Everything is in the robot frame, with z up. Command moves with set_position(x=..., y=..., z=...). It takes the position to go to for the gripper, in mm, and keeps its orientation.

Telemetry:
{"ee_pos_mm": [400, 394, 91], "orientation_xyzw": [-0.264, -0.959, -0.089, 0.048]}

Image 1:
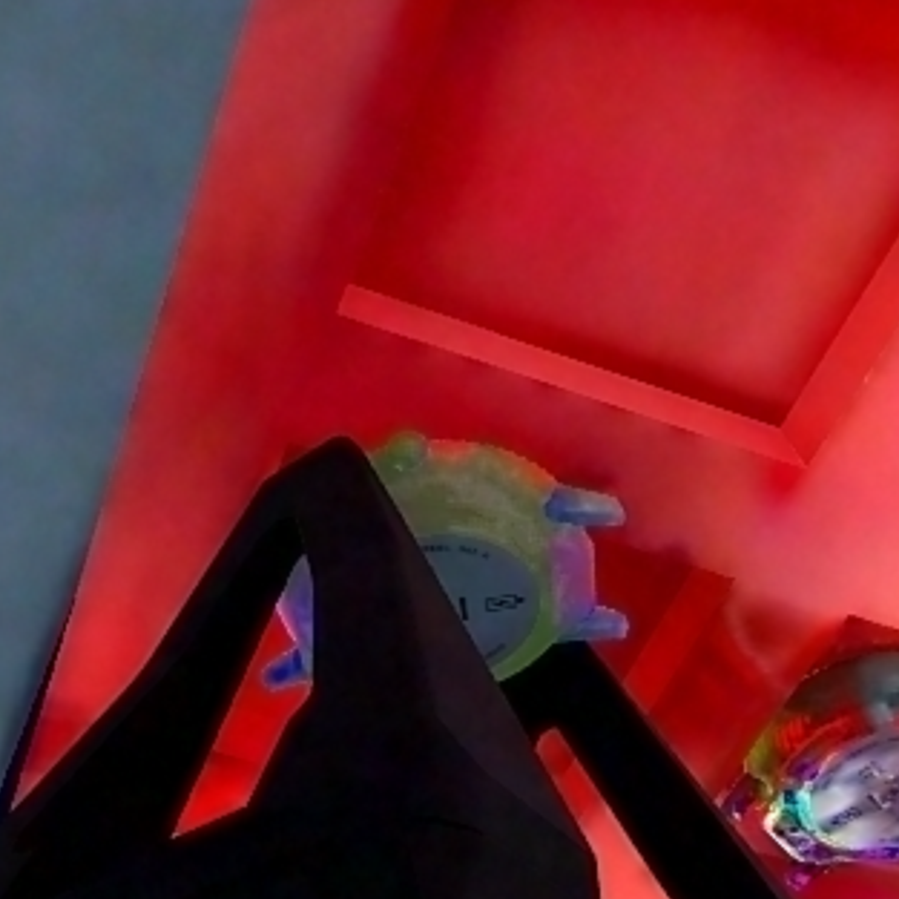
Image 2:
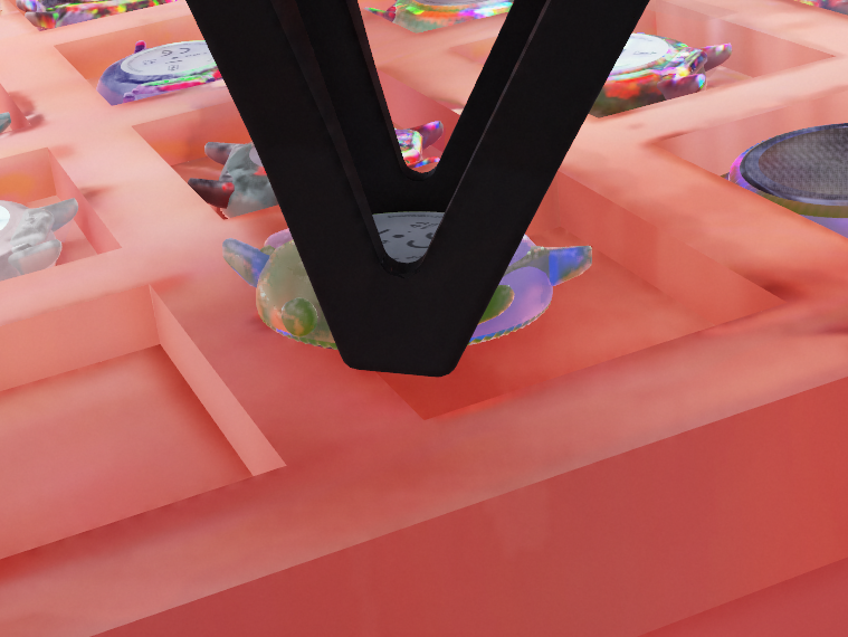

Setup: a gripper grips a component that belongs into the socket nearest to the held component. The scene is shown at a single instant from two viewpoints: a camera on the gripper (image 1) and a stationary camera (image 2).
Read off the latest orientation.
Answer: [-0.264, -0.959, -0.089, 0.048]
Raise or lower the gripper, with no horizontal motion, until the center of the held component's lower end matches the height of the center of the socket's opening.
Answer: set_position(x=400, y=394, z=86)
